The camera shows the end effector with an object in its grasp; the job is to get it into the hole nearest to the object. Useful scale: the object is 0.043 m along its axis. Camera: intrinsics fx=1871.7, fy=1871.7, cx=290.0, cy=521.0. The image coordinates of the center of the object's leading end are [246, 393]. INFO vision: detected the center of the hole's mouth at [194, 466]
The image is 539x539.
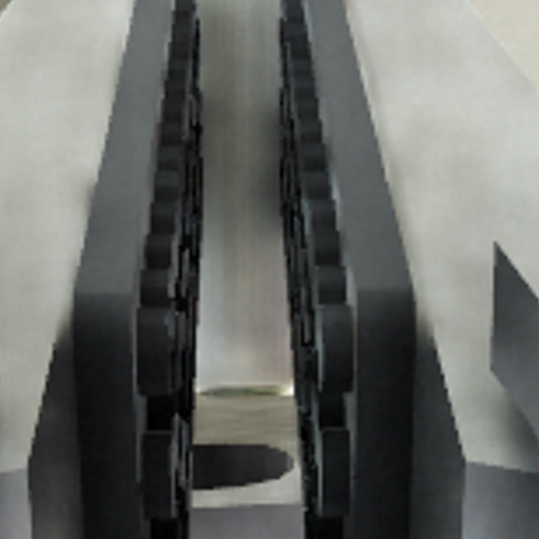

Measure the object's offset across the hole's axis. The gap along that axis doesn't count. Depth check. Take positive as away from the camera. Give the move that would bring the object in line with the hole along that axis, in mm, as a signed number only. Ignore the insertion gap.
-7.2
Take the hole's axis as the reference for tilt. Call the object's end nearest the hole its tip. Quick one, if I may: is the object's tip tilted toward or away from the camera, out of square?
Toward
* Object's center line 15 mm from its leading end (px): [240, 182]
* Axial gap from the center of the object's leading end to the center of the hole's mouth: 3.2 mm
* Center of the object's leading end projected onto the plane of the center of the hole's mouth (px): [248, 436]
